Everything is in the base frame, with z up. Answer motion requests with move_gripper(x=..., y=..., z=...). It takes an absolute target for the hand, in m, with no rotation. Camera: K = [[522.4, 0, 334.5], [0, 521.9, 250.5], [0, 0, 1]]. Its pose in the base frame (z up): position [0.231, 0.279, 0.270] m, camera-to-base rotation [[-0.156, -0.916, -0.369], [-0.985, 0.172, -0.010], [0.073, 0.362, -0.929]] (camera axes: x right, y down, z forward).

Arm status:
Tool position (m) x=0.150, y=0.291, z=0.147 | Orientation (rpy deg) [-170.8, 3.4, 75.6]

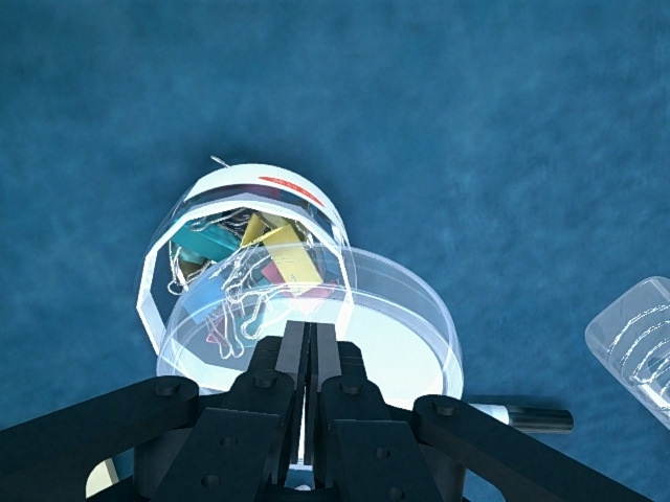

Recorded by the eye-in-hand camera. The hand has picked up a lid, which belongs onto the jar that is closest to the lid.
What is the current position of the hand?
x=0.150, y=0.291, z=0.147
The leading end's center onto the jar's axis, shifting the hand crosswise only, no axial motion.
move_gripper(x=0.151, y=0.318, z=0.147)
